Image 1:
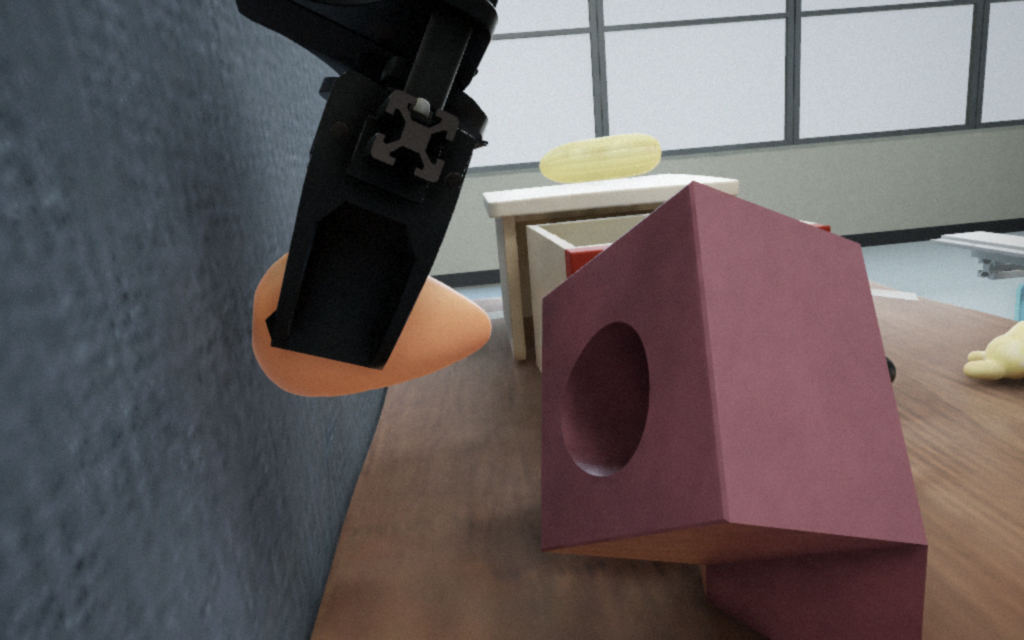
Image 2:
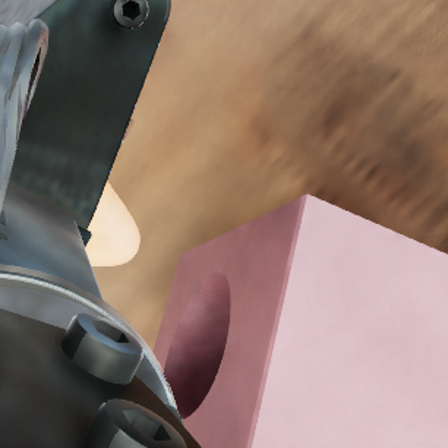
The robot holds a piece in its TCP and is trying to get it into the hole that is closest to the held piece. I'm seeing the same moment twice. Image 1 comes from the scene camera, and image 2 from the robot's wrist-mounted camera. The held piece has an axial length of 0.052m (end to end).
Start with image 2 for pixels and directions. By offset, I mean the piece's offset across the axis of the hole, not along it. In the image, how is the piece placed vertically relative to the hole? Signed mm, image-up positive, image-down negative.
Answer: +14.2 mm
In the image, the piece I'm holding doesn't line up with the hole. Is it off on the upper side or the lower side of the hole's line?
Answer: upper
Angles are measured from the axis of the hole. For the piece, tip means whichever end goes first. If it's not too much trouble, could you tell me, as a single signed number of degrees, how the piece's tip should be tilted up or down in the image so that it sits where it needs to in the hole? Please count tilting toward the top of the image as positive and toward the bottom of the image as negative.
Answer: +6.3°
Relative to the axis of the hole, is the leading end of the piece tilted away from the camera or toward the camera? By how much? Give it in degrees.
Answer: toward, 9.3 degrees
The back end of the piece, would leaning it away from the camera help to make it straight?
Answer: No
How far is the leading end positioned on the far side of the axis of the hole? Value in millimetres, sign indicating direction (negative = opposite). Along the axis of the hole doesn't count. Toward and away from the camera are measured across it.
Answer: -13.2
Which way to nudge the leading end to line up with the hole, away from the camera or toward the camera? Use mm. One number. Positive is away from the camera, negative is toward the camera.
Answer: +13.2
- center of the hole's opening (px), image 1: [602, 399]
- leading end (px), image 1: [490, 328]
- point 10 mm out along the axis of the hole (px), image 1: [564, 391]
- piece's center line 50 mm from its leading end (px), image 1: [265, 321]
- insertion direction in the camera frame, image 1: [0.89, 0.21, 0.41]
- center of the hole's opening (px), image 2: [195, 345]
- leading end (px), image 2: [137, 251]
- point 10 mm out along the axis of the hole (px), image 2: [156, 329]
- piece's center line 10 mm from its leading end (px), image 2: [96, 229]
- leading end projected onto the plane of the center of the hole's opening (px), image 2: [236, 292]
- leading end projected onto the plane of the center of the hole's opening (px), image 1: [576, 348]
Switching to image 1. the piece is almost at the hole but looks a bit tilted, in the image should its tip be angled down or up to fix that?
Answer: its tip should be angled down.
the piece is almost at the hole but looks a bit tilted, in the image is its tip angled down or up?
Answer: its tip is angled up.
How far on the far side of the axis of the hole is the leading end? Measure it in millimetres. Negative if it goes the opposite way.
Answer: +16.2
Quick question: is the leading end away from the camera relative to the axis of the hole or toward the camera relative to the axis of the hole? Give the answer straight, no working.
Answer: away
